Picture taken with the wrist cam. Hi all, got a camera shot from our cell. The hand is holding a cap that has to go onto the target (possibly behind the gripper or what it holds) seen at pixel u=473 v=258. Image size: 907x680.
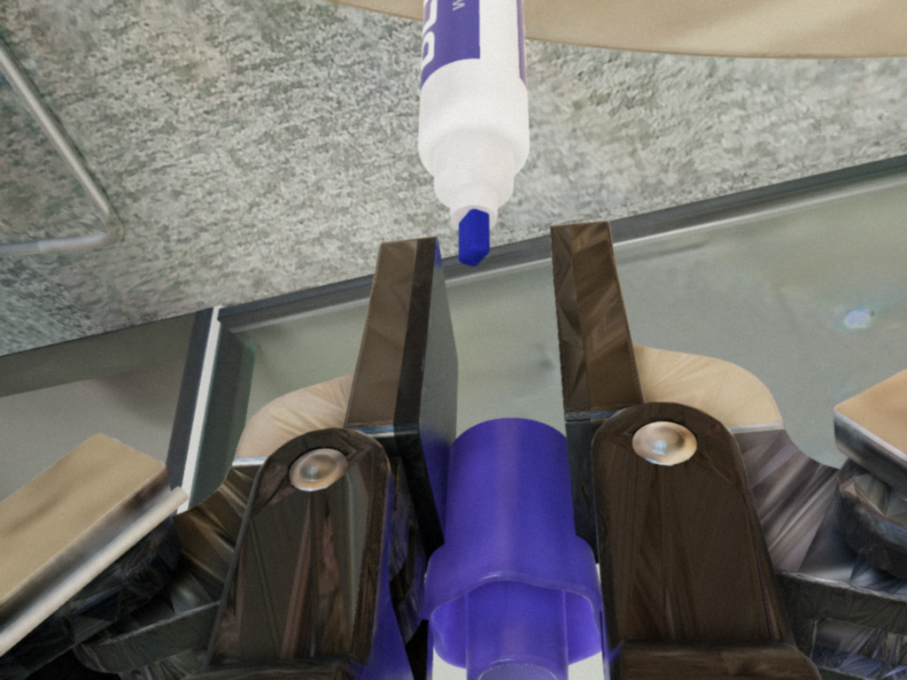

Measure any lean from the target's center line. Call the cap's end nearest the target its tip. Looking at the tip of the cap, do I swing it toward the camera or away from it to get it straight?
Toward
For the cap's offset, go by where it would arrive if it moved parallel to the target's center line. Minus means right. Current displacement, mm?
-4.5 mm
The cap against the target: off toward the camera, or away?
toward the camera
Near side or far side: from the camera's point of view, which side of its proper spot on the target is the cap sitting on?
Near side
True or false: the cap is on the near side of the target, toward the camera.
True
